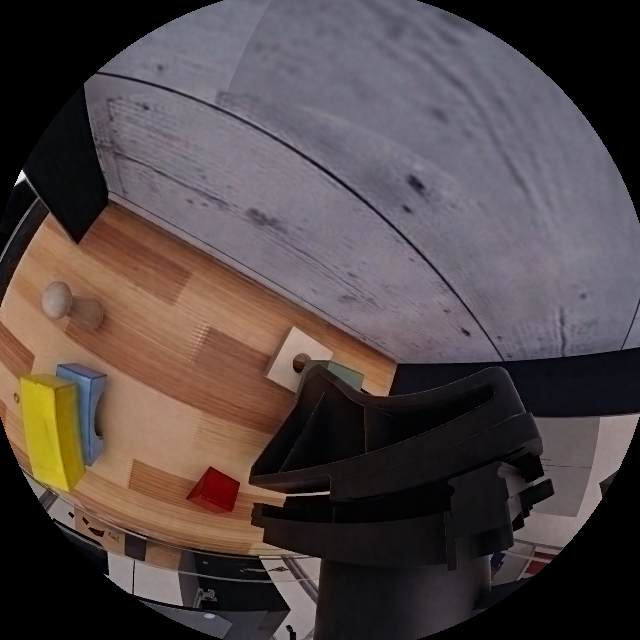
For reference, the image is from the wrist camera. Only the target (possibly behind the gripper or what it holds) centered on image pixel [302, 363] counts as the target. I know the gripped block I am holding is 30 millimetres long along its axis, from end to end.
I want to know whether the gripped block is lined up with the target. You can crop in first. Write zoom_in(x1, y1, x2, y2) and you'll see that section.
zoom_in(210, 280, 390, 460)
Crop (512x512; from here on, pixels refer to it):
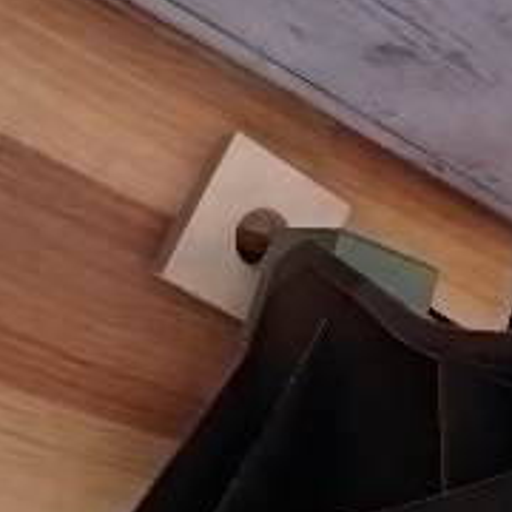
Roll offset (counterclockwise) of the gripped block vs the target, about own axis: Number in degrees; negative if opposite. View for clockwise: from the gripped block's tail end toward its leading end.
8
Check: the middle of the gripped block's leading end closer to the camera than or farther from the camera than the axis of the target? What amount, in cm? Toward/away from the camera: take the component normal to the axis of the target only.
farther, 0.48 cm
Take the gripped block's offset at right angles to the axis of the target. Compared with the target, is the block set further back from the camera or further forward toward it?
Further back
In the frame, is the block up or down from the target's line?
It's down from the line in the frame.
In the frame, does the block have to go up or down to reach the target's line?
It has to go up in the frame.
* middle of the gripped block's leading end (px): (305,300)
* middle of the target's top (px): (264,238)
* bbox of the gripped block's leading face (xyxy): [236, 225, 367, 369]
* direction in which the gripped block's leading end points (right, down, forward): [-0.51, 0.14, 0.85]
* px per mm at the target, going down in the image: 3.7
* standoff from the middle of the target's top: 1.90 cm
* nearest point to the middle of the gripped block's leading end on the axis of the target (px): (298,241)
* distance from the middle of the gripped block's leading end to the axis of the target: 1.49 cm
